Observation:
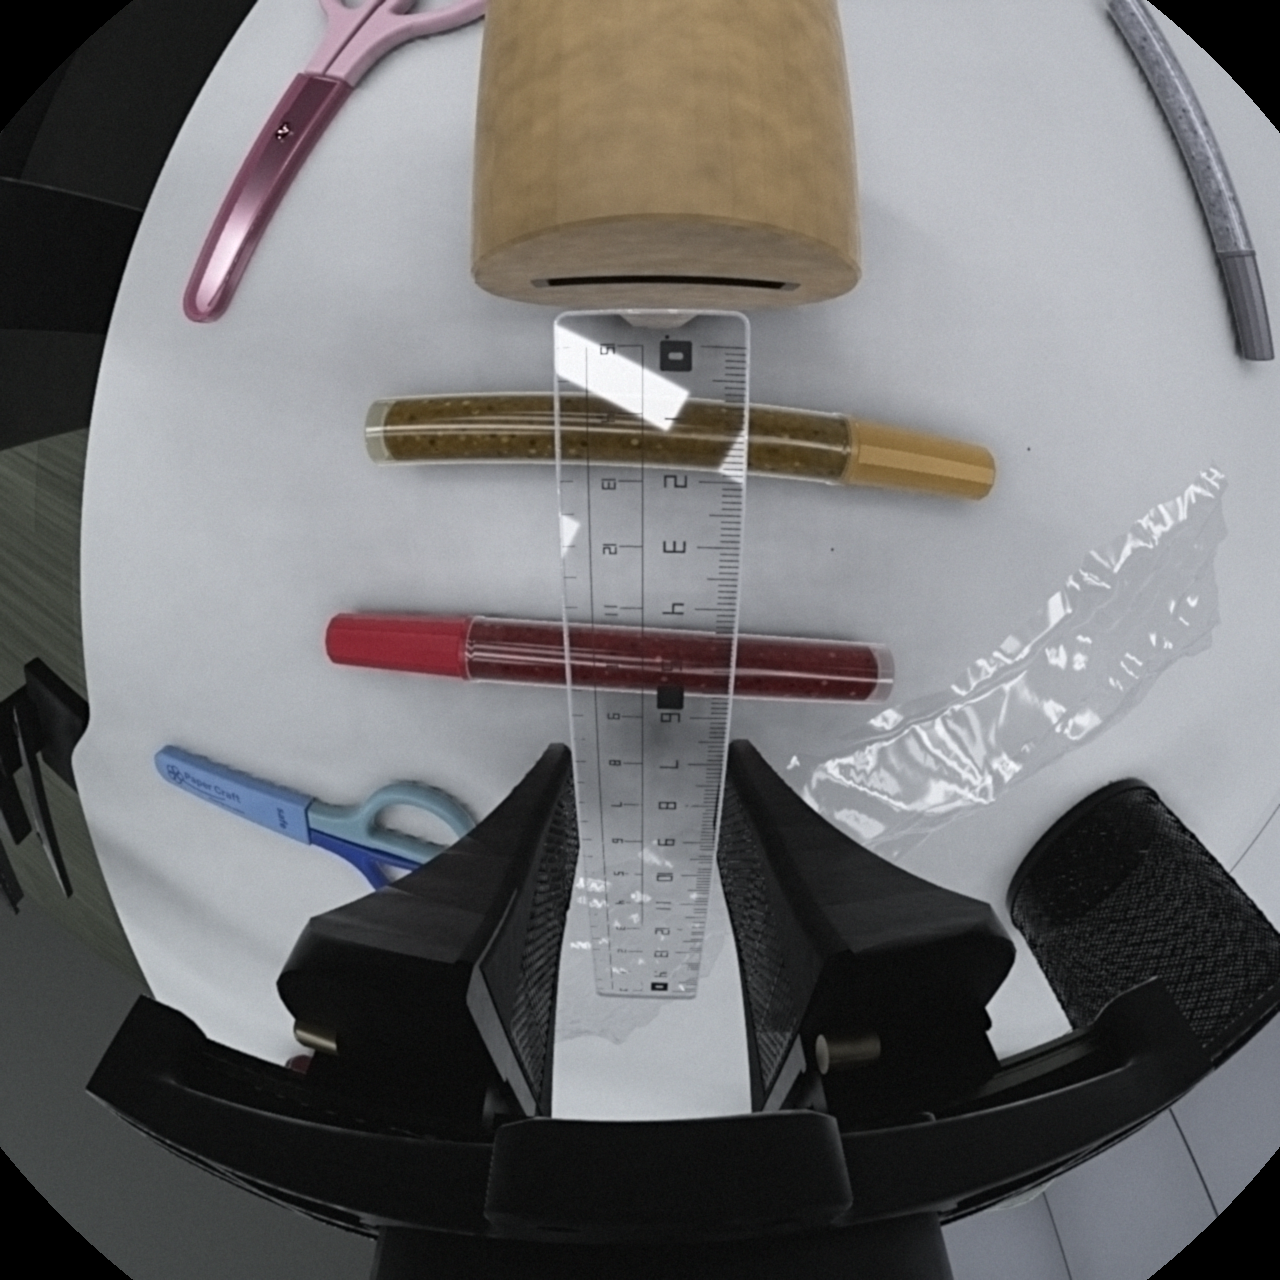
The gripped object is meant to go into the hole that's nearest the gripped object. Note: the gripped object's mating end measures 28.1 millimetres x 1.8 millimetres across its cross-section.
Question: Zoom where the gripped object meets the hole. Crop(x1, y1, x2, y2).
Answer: crop(440, 250, 1120, 930)
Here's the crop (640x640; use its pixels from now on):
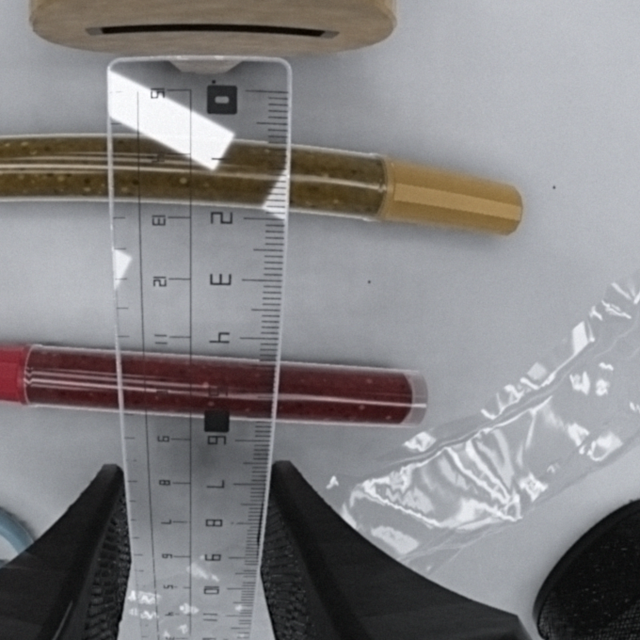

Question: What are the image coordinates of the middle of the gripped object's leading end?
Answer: (198, 56)

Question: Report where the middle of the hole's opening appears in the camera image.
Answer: (213, 27)

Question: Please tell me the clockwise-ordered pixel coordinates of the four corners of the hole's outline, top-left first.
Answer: (98, 27), (327, 30), (319, 37), (103, 34)

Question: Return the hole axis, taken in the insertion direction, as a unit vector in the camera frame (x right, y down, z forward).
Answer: [0.00, -0.92, -0.39]

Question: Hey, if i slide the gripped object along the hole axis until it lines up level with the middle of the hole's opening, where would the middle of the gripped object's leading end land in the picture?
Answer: (198, 38)

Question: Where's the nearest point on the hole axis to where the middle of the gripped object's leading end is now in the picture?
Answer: (213, 47)

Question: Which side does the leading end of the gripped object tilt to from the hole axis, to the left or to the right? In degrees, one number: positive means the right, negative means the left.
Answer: +0.3

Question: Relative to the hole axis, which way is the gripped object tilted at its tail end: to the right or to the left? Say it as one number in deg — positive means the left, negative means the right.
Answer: +0.3

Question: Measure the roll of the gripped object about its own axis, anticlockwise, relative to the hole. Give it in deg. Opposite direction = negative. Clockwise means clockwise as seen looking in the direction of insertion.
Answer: +2.5

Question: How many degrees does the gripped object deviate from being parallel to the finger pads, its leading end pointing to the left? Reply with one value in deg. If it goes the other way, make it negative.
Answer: -0.6

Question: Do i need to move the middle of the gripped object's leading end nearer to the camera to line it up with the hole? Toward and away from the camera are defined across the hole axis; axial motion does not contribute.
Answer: yes

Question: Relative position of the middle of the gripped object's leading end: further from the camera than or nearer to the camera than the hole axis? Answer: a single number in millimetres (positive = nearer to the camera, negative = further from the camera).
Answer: -7.1

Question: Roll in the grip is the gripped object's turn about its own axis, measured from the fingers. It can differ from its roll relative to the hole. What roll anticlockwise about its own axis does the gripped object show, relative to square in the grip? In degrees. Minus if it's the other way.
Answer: +2.9

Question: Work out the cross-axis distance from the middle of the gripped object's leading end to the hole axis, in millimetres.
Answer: 7.4
